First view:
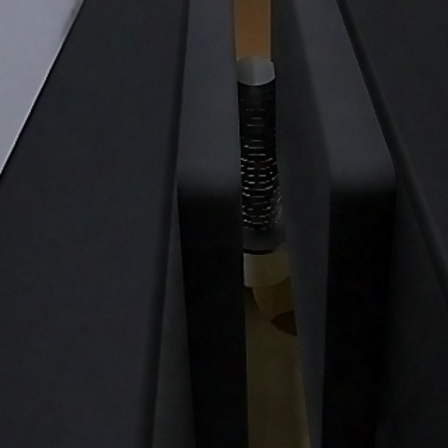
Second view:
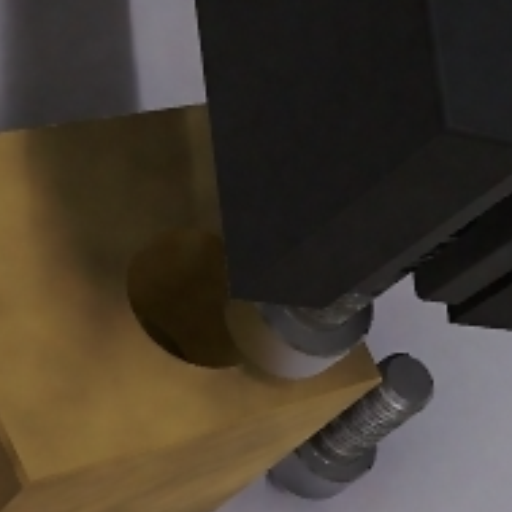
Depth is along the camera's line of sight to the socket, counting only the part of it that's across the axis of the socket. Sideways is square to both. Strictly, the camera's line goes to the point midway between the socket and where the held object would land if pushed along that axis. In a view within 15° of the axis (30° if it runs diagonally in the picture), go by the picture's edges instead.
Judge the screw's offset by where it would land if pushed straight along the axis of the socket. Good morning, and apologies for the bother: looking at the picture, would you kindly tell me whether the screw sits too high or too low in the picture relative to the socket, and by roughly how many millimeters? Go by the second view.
Too low, by 5 mm

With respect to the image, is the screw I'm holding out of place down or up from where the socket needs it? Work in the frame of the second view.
down

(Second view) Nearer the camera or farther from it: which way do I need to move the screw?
Nearer the camera.

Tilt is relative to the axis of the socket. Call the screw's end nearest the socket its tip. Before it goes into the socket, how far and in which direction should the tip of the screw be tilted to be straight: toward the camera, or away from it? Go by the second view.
4° toward the camera

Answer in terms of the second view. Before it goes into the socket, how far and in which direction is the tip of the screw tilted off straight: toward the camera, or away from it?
4° away from the camera
